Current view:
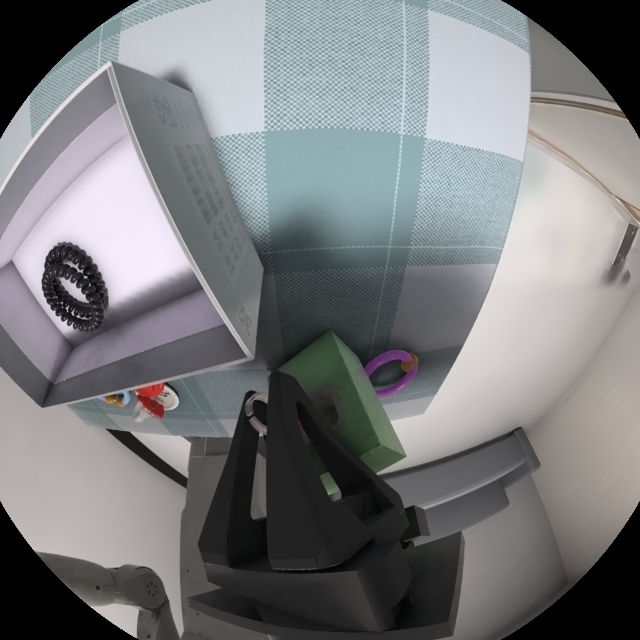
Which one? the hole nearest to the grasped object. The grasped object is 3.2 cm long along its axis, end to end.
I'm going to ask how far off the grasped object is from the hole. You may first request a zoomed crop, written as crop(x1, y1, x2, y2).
crop(230, 330, 360, 460)
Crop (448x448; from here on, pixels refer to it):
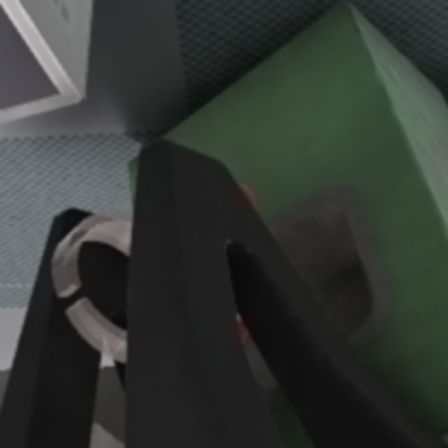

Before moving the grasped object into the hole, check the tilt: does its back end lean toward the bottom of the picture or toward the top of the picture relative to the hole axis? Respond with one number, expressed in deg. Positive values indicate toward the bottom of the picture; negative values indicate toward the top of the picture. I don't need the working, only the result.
26

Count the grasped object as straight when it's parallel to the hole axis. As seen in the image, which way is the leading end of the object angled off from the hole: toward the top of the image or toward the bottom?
top

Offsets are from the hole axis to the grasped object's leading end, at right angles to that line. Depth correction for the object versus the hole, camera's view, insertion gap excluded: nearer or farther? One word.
nearer

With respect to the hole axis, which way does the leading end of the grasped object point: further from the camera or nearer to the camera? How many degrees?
further, 16°

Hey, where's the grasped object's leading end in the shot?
(232, 263)

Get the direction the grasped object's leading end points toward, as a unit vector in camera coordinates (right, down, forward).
[0.55, 0.13, 0.83]

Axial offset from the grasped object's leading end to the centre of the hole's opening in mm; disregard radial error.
13 mm

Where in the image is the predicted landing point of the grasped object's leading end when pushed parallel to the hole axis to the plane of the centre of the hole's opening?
(284, 291)
